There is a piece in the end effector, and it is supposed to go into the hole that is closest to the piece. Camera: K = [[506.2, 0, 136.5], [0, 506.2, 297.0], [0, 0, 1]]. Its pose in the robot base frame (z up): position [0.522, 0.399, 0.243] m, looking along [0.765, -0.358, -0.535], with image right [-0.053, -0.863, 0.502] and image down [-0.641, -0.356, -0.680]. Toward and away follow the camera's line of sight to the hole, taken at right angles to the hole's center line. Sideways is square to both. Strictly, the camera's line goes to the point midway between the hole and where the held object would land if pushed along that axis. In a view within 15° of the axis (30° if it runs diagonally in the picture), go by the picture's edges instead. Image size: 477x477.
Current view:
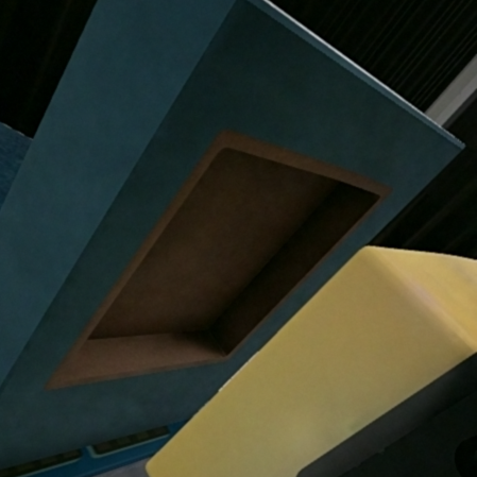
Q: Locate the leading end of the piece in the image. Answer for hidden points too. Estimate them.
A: (319, 357)
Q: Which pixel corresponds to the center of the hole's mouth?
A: (226, 284)
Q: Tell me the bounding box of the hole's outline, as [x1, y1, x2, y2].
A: [55, 142, 383, 382]
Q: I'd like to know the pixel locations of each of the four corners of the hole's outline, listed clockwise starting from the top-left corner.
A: (225, 142), (383, 195), (226, 356), (55, 382)
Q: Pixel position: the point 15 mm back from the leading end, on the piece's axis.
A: (362, 409)
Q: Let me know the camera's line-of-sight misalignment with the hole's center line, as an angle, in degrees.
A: 65°
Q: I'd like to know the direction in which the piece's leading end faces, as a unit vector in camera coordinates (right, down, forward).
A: [-0.47, -0.73, 0.49]
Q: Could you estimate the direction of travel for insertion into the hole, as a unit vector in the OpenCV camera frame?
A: [-0.47, -0.73, 0.49]
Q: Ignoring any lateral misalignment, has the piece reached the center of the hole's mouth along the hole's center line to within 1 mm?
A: No
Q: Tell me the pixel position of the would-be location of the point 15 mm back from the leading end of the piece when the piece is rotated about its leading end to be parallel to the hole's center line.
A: (362, 409)
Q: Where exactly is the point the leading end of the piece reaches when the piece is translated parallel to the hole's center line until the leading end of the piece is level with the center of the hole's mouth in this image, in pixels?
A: (243, 265)
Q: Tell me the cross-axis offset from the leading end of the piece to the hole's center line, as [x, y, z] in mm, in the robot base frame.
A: [-0.2, 0.3, -7.6]
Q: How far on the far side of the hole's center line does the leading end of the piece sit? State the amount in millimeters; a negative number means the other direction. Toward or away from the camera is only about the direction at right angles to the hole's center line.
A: -3
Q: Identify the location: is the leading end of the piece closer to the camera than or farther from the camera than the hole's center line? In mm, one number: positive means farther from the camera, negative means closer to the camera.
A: -3
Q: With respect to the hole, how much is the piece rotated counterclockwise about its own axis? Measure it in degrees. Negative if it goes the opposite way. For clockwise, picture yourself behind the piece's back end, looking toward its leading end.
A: 0
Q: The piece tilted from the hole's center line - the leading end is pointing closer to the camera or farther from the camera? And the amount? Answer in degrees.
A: 0°
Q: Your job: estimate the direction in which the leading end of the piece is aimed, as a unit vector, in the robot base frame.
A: [0.87, 0.49, 0.00]
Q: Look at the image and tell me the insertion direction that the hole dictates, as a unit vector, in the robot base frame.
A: [0.87, 0.50, 0.00]
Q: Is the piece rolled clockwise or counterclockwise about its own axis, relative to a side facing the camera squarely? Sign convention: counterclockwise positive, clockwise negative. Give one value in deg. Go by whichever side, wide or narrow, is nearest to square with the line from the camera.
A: 25
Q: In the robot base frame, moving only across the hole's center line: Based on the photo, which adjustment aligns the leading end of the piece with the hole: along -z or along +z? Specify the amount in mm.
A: -z, 8 mm
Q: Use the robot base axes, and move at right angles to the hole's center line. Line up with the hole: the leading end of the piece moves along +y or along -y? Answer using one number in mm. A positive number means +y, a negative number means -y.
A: 0
